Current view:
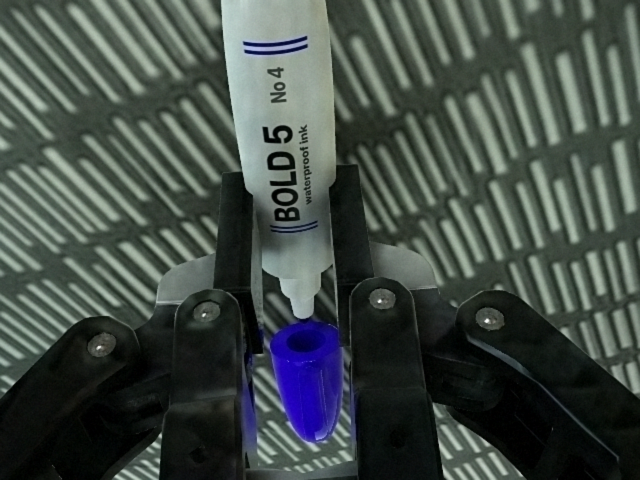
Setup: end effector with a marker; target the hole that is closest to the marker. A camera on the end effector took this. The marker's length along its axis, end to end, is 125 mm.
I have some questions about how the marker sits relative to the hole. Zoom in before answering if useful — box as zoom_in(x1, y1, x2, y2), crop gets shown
zoom_in(230, 220, 380, 370)
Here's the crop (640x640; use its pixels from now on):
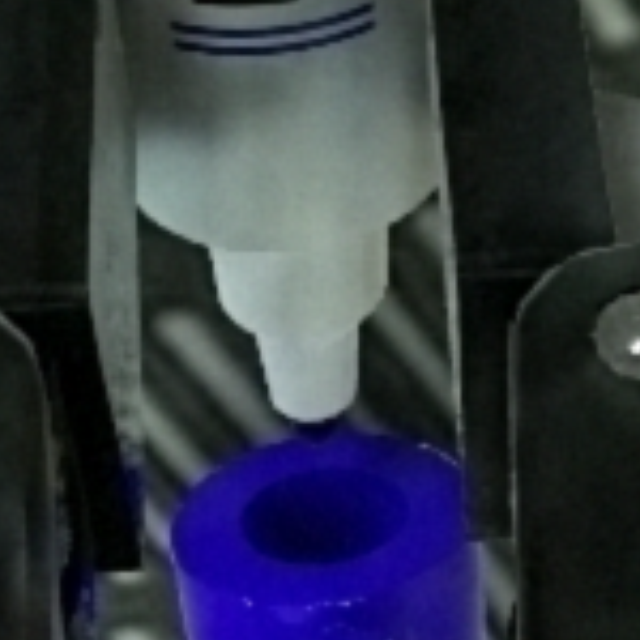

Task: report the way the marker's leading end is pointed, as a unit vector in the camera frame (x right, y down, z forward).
[0.03, 0.57, 0.82]

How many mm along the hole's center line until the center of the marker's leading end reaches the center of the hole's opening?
3.9 mm

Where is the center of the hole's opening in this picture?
(324,517)

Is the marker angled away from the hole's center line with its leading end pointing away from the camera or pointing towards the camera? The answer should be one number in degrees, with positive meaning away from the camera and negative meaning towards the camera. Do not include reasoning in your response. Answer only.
13

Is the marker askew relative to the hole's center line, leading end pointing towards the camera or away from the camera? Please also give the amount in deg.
Away, 13 degrees

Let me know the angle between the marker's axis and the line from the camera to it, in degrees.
28 degrees

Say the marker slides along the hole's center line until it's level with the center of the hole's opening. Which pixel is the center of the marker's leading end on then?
(322,478)

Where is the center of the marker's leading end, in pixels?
(318,443)

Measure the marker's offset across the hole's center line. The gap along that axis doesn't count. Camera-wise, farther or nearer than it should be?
Farther

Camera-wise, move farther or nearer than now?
Nearer

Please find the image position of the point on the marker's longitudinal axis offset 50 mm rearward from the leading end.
(276,41)
